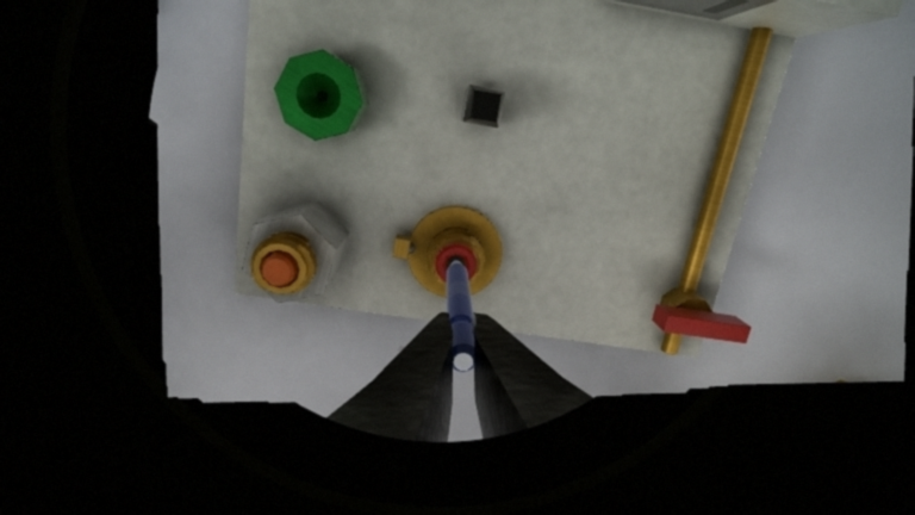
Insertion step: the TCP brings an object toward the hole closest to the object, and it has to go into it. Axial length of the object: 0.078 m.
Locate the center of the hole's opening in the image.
x=456, y=265
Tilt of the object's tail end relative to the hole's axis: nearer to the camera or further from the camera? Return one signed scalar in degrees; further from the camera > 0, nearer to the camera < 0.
1
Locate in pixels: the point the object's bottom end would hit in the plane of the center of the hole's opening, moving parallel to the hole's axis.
x=454, y=249
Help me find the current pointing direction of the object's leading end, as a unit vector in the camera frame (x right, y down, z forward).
[-0.02, -0.29, 0.96]
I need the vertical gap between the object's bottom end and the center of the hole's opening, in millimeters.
23 mm
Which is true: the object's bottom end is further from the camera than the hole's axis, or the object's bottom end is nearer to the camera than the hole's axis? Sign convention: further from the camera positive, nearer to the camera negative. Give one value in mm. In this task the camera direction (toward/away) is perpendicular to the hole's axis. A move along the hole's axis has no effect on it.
-7
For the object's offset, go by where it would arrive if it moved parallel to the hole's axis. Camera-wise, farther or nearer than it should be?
Nearer
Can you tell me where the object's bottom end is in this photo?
x=456, y=264
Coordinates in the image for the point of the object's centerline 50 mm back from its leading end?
x=460, y=316
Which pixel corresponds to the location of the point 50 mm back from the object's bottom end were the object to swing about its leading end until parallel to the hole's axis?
x=461, y=312
